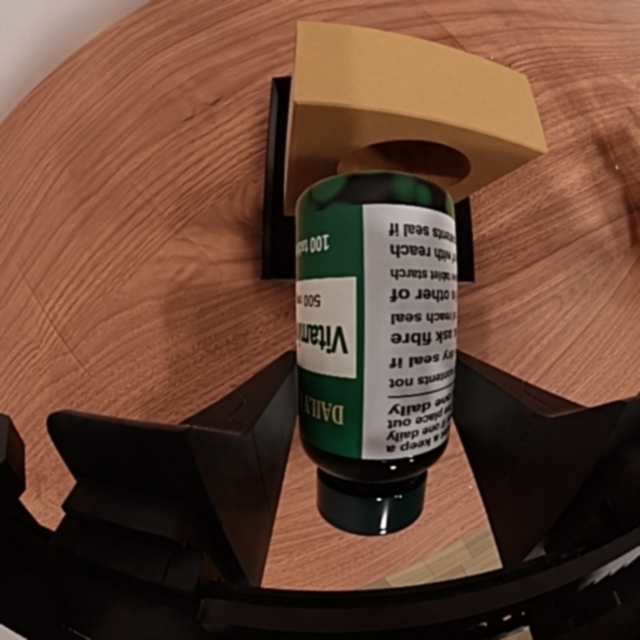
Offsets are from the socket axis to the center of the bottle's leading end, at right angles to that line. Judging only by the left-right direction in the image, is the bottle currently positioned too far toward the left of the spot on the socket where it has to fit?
Yes
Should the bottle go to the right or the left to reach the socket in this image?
The right
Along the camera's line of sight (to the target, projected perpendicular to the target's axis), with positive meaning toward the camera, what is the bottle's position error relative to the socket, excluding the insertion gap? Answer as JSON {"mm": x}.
{"mm": 16}
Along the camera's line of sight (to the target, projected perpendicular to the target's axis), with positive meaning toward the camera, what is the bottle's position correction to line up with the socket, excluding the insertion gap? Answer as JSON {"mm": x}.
{"mm": -16}
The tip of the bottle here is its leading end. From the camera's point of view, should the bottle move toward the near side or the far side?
Toward the far side.
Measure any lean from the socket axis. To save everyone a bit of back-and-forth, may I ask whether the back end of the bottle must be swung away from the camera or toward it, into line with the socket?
Toward
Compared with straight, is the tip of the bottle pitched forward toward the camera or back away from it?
The tip is pitched forward toward the camera.
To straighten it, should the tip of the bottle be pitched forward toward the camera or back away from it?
The tip should be pitched back away from the camera.
